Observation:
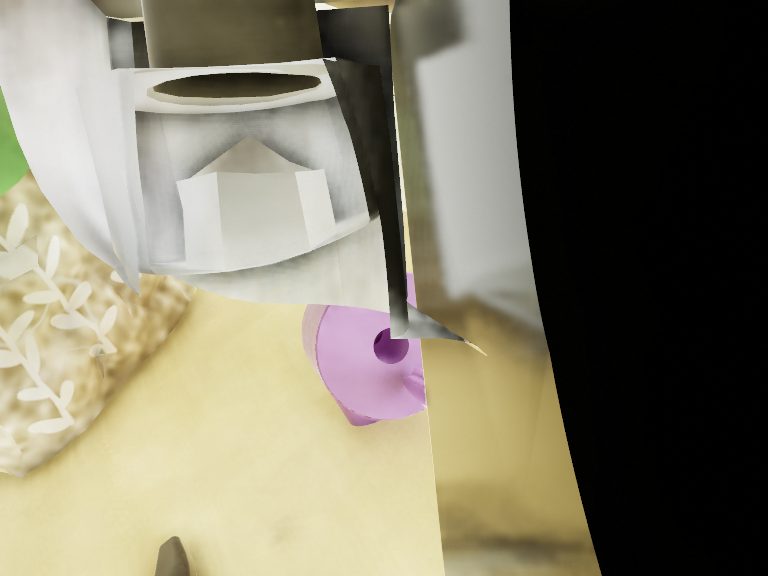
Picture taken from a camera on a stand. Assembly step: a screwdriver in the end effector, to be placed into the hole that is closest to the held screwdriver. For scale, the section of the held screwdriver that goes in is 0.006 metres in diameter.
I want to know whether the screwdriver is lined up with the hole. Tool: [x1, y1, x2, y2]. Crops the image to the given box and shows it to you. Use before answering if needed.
[320, 310, 490, 480]
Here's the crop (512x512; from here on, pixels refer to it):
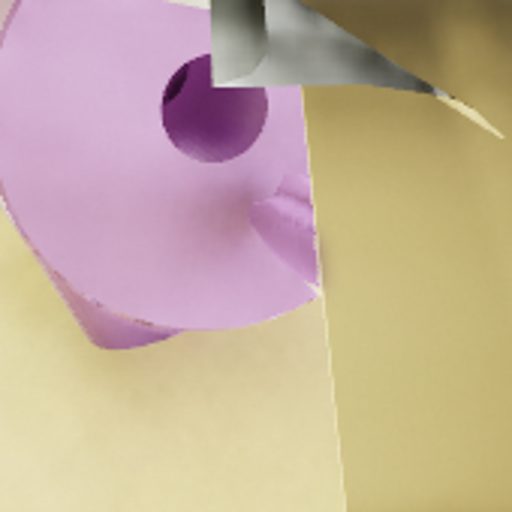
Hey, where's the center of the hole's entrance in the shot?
(214, 108)
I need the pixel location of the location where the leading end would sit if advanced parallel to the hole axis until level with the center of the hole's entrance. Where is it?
(271, 202)
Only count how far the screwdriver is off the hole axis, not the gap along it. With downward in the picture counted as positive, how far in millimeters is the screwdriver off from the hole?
+7.4 mm
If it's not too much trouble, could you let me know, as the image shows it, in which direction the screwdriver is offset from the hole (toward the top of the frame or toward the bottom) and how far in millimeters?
Toward the bottom of the frame, 7.4 mm
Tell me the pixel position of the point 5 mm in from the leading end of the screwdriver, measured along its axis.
(291, 215)
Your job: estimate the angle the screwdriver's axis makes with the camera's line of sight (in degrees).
12 degrees
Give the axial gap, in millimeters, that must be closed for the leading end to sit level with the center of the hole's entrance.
2.2 mm
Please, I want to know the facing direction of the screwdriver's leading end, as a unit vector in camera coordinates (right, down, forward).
[-0.12, 0.02, 0.99]
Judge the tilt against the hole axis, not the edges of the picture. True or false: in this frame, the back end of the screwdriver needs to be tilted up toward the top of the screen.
False
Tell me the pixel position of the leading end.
(279, 207)
